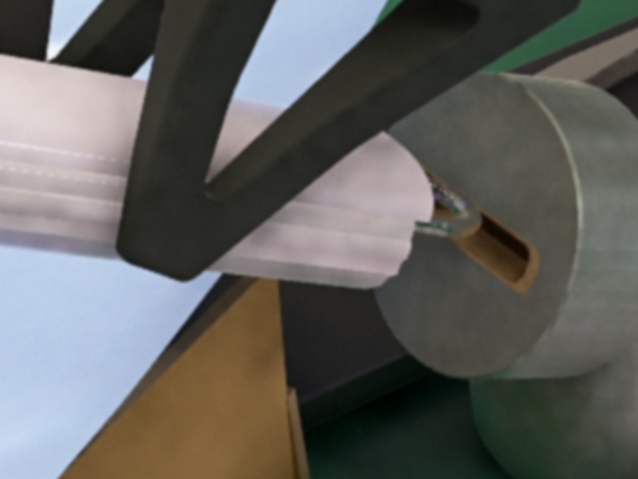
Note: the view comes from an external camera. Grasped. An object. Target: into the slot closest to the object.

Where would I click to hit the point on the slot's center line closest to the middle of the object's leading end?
[463, 225]

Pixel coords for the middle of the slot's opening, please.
[466, 225]

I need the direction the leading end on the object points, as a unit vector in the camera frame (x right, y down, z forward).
[0.73, 0.07, 0.68]

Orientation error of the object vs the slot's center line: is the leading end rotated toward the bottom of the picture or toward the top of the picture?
Down

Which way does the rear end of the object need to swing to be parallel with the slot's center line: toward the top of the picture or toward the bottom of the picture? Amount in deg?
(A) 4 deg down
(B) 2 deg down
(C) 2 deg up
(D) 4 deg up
A

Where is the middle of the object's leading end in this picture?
[462, 202]

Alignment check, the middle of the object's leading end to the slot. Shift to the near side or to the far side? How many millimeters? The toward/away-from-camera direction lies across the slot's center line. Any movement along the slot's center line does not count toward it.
Near side, 0.5 mm

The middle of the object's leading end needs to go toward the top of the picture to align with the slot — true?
No

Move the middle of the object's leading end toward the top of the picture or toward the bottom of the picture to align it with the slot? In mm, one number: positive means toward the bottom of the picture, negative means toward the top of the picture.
4.0

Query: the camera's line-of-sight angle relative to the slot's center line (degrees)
45 deg

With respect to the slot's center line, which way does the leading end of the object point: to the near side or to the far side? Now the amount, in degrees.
Near side, 1 deg

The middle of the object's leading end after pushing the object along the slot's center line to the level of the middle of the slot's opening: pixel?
[465, 202]

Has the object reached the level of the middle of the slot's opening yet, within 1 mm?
Yes

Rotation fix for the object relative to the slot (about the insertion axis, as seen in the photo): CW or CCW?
CW

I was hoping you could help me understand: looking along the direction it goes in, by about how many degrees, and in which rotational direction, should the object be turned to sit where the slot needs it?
2° clockwise

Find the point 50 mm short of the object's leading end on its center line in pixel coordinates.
[246, 169]

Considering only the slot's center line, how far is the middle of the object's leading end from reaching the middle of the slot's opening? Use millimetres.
0.6 mm
